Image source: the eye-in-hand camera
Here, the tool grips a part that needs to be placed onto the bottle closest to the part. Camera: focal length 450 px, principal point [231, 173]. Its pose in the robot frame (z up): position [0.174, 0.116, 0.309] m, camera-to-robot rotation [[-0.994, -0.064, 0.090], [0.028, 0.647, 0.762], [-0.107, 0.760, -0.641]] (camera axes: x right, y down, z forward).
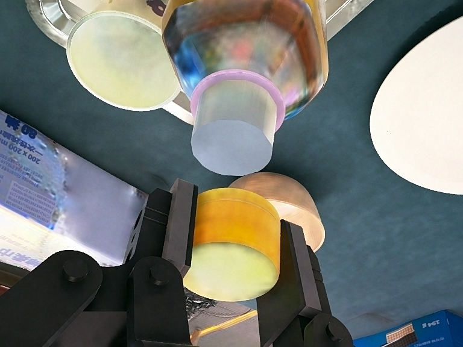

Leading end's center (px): [231, 221]
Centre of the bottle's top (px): [231, 149]
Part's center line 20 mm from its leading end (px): [226, 273]
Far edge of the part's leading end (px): [227, 250]
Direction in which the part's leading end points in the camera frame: [0.07, -0.69, 0.72]
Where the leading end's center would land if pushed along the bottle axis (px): [236, 179]

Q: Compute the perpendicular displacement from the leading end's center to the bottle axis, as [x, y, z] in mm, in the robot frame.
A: [1.5, -15.2, 0.0]

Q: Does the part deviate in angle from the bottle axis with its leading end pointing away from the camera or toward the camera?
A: Away

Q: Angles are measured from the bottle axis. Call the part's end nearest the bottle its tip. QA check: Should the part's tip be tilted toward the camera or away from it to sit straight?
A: The tip should be tilted 7° toward the camera.

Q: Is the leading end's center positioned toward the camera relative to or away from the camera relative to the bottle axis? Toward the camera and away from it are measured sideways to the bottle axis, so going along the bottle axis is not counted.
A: Away

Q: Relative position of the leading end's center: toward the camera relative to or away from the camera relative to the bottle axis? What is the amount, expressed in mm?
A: Away, 15.0 mm

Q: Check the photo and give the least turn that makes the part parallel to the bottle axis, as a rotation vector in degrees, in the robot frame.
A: [-6, 2, 0]

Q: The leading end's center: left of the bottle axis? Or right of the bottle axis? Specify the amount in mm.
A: Right, 3.2 mm

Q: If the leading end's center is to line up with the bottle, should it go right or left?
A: Left

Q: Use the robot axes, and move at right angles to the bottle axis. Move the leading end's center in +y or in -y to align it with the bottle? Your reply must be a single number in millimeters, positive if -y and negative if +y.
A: 15.2

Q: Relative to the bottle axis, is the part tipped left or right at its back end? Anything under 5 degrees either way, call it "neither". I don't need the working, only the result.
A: neither
